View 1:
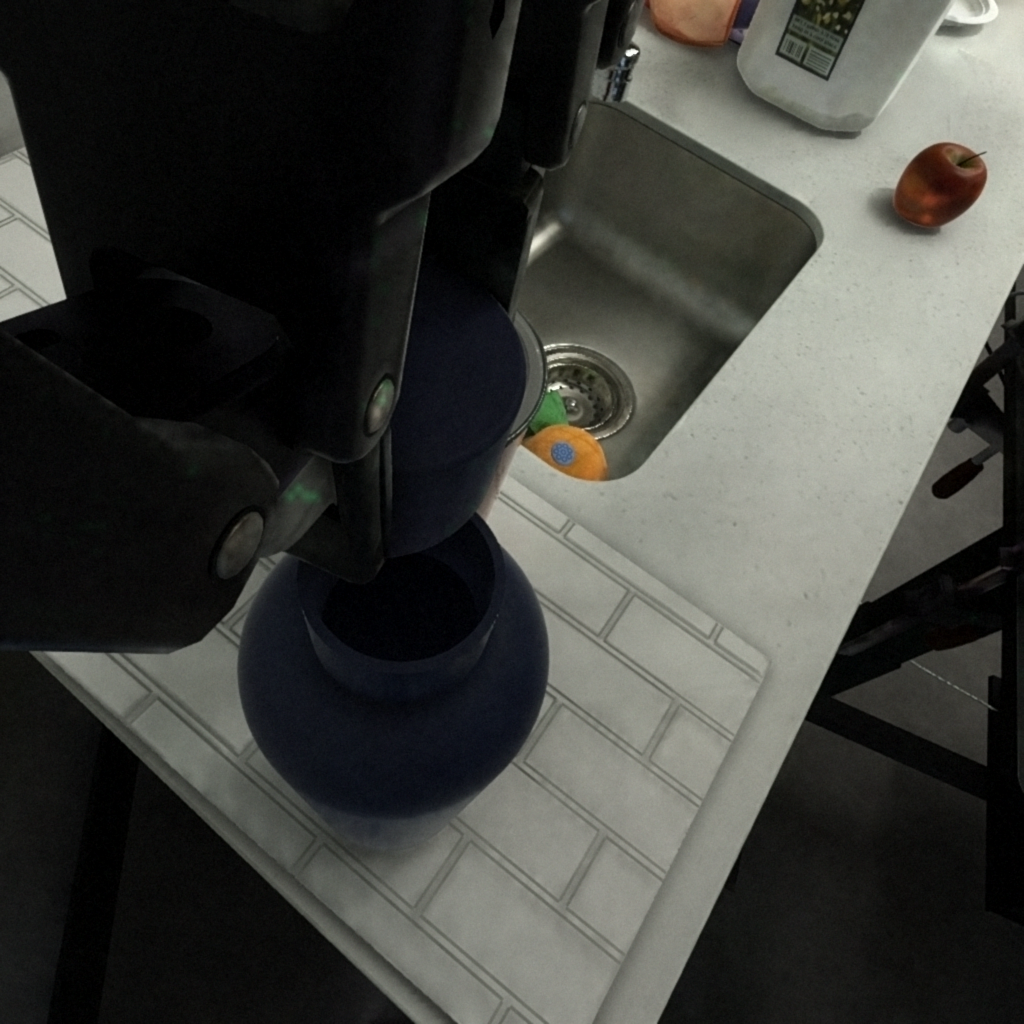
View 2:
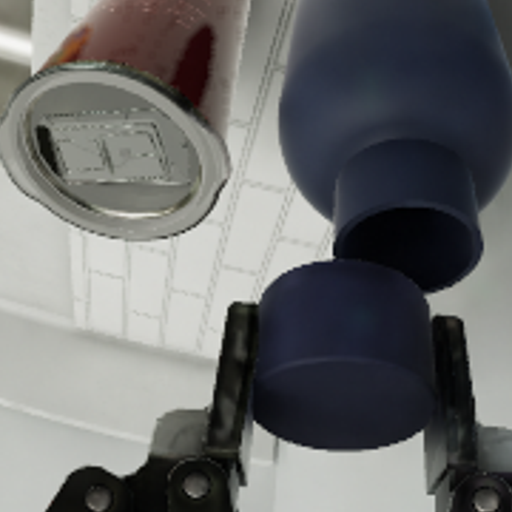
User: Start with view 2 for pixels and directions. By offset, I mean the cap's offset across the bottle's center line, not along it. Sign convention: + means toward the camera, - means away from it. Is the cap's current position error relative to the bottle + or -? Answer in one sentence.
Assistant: The error is -.
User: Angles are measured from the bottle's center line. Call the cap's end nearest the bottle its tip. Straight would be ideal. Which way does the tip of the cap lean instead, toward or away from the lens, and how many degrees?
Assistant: Away from the lens, 4°
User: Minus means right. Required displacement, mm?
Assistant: -15.9 mm
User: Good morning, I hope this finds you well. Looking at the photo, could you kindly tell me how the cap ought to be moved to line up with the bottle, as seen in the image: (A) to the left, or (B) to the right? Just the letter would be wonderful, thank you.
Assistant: B
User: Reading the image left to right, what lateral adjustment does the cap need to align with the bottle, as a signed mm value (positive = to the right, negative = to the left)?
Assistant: +15.9 mm
